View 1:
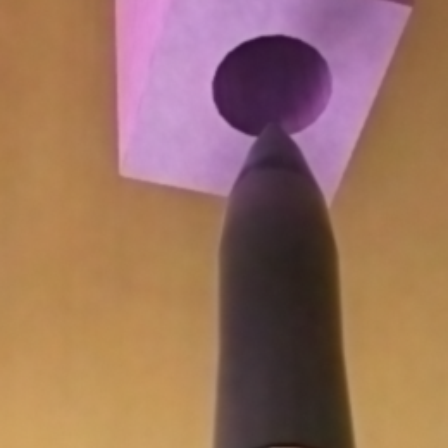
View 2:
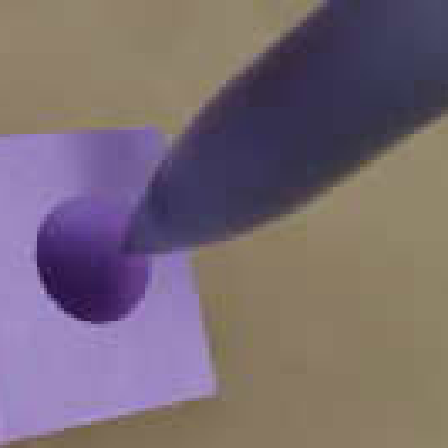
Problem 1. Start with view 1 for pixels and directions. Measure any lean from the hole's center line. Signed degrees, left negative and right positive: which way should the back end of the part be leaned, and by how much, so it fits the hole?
+3°
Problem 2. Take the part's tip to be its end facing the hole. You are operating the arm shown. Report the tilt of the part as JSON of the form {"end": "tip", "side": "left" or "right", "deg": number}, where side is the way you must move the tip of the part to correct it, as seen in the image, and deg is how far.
{"end": "tip", "side": "left", "deg": 3}
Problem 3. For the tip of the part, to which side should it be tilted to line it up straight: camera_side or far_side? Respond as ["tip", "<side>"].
["tip", "camera_side"]
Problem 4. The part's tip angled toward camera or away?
away
